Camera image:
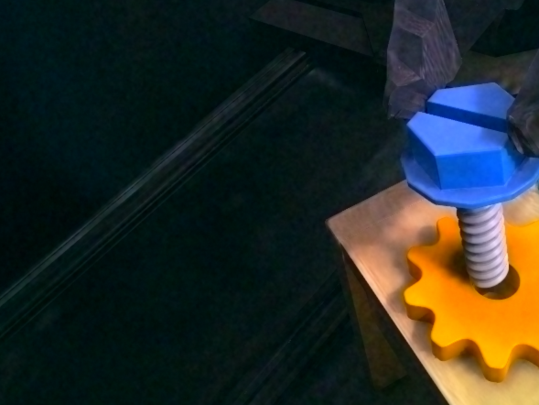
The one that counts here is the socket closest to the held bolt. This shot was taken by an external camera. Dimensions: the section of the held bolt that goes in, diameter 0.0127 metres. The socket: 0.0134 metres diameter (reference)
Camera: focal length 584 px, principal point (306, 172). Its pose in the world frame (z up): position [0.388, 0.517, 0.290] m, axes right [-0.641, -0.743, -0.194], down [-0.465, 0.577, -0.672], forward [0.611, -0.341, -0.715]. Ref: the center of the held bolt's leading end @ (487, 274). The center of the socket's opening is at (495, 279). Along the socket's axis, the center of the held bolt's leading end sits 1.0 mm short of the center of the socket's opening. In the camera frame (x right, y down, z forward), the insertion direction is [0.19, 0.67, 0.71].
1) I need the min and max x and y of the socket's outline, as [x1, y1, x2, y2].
[471, 259, 519, 299]
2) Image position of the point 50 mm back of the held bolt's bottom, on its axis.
(468, 148)
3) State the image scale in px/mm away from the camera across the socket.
2.9
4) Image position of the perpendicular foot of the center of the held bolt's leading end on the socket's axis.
(495, 277)
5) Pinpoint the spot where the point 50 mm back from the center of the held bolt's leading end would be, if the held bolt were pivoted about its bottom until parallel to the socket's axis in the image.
(493, 156)
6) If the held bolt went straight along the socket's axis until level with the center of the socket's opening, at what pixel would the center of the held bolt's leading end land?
(487, 276)
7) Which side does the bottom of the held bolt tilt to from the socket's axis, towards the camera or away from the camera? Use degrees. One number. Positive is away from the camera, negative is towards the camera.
-2.8
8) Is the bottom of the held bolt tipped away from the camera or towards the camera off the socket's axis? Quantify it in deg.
towards, 2.8 degrees
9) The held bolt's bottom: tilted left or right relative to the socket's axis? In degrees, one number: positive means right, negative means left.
6.4
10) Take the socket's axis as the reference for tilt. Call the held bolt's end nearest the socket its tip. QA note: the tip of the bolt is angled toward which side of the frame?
Right
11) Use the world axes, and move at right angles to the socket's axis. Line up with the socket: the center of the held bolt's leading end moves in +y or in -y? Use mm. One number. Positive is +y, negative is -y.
-0.7
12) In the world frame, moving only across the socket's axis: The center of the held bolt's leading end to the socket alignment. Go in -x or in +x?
-x
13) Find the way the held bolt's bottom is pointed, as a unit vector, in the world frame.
[-0.12, -0.02, -0.99]
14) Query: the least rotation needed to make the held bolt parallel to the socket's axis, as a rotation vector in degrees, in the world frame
[1, -7, 0]
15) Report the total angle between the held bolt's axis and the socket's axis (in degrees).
7.0 degrees
